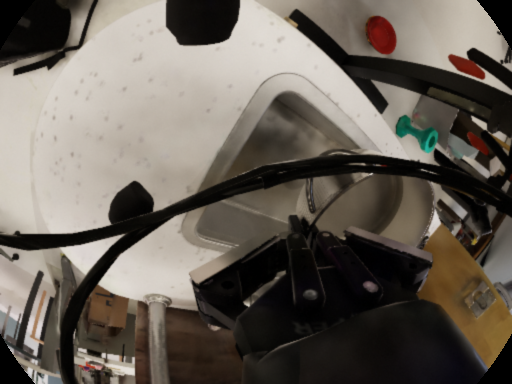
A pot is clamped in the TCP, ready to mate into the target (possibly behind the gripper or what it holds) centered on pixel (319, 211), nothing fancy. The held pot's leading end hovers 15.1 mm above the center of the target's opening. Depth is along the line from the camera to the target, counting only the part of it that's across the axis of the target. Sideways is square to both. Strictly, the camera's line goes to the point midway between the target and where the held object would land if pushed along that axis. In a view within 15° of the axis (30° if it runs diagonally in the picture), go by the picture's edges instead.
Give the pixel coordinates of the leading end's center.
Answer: x=349, y=200
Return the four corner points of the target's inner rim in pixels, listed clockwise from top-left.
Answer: x=283, y=84, x=399, y=191, x=329, y=265, x=190, y=236
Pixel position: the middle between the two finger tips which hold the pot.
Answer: x=298, y=224
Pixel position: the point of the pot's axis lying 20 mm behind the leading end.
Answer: x=357, y=211
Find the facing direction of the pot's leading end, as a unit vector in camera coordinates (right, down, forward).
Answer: [-0.02, -0.50, 0.87]
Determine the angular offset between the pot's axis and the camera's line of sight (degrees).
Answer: 42 deg
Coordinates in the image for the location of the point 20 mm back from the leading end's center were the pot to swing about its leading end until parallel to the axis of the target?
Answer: x=360, y=212
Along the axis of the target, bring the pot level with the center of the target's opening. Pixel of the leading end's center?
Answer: x=342, y=192
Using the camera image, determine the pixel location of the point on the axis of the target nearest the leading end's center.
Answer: x=325, y=220
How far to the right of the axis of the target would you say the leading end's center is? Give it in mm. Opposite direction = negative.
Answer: 32.5
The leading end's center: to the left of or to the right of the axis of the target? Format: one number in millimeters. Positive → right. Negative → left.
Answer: 32.5
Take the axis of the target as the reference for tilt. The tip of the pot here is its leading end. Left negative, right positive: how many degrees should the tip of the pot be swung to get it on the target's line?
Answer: -5°
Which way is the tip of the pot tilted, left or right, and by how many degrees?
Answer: Right, 5 degrees
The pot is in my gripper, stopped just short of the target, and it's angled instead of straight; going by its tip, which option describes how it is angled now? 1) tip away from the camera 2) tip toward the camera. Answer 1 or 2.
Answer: 1
